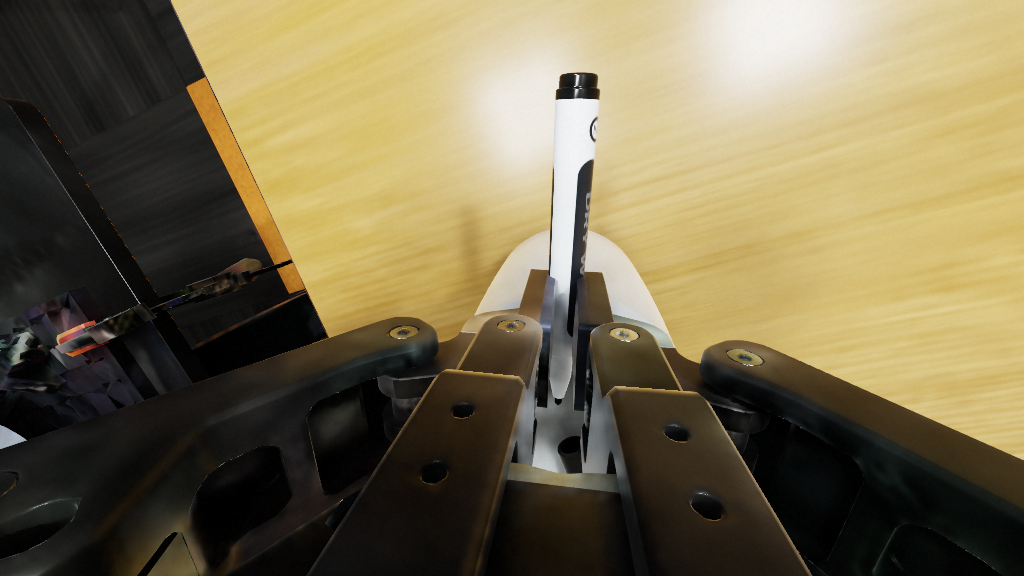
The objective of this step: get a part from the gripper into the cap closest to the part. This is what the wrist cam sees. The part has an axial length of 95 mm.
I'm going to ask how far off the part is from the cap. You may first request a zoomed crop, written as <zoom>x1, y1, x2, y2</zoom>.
<zoom>480, 310, 640, 470</zoom>
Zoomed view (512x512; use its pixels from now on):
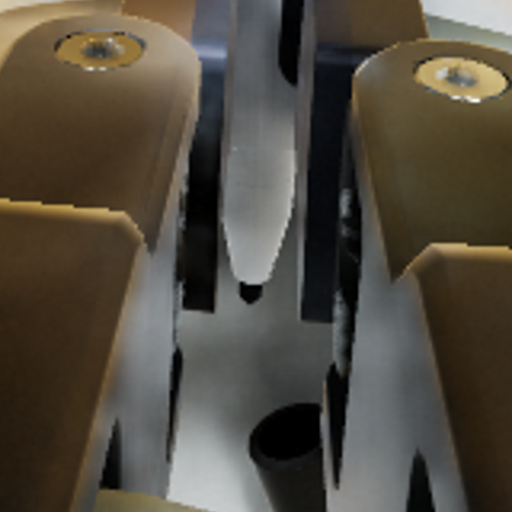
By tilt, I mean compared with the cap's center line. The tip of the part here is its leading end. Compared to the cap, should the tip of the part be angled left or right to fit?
Right.
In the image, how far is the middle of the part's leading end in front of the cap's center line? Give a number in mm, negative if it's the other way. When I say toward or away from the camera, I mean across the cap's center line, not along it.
-3.5
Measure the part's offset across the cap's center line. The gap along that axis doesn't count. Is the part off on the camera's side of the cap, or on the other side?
the other side
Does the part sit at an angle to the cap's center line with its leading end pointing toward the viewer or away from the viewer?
away
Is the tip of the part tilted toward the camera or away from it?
away
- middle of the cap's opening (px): (292, 433)
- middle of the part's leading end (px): (249, 305)
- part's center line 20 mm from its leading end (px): (259, 137)
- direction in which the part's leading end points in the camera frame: [0.00, 0.92, 0.38]
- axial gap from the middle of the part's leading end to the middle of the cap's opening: 13.1 mm
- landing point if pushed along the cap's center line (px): (290, 411)
